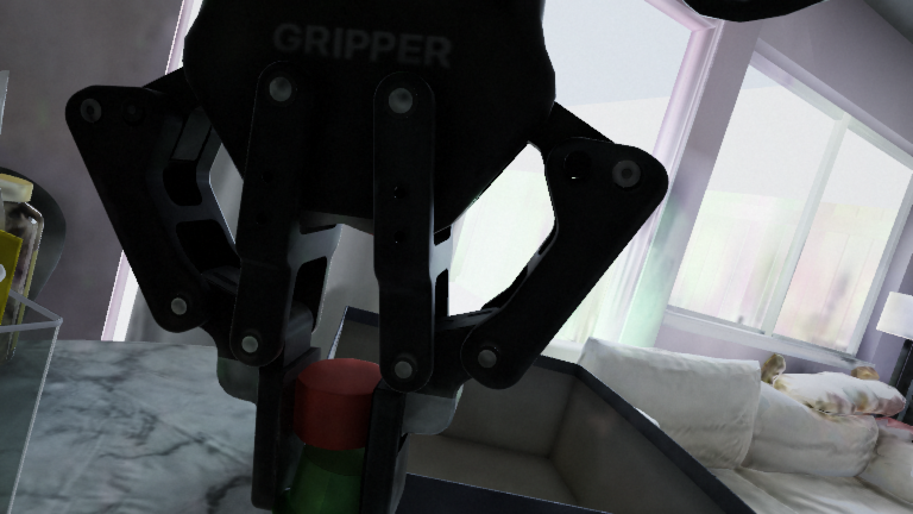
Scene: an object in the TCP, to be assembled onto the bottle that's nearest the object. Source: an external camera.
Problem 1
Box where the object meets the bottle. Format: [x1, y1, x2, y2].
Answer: [240, 350, 400, 510]
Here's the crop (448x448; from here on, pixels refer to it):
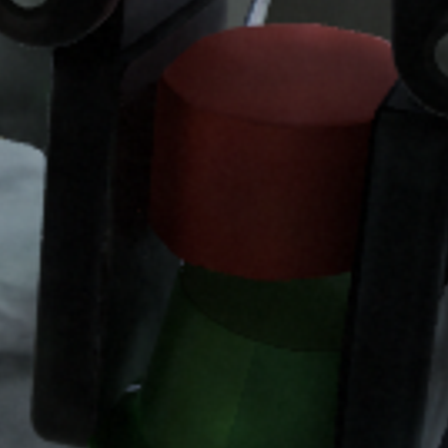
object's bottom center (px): (282, 214)
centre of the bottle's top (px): (293, 287)
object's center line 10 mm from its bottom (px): (291, 114)
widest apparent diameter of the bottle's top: 228 px
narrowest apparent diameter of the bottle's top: 113 px
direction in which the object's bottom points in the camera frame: [-0.11, 0.98, 0.18]
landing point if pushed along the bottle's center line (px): (270, 256)
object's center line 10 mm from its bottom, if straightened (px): (312, 114)

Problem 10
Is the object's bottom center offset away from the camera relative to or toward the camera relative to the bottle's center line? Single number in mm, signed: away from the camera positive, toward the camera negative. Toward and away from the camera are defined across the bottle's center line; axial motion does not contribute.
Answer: 4.6

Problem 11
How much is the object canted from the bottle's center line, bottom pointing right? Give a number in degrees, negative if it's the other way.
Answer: 10

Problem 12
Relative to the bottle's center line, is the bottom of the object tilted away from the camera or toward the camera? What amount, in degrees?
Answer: away, 4°

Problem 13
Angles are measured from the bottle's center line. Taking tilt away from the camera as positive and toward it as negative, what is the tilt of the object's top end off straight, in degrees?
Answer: -4°
